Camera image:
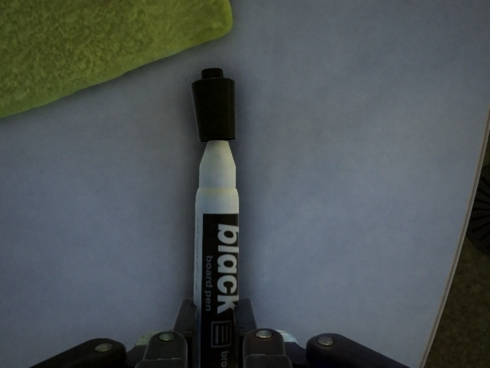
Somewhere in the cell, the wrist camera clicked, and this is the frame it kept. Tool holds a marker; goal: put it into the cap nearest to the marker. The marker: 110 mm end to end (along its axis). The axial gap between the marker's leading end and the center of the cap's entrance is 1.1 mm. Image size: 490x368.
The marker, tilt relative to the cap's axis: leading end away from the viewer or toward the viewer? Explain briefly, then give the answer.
If it were straight, the marker would be seen about 86° from end-on
It's seen about 82° from end-on
Its rear end leans 86 - 82 = 4° toward the viewer, so its leading end points away from the viewer
Answer: away
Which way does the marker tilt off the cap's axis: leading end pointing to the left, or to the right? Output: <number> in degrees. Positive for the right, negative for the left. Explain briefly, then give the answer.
Leading end at (217, 141)
50 mm back along its center line: (216, 267)
If it were straight, that would be at (228, 265)
The difference has a component of 11.8 px to the left
At about 2.51 px/mm, that's 11.8 / 2.51 = 4.7 mm
Its rear end leans asin(4.7 / 50) = 5° that way, so its leading end points to the right
Answer: 5
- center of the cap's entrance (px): (217, 139)
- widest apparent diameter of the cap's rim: 36 px
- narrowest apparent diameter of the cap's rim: 3 px
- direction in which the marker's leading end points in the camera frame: [0.01, -1.00, 0.04]
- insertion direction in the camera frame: [-0.08, -1.00, -0.03]
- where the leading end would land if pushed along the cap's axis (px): (217, 139)
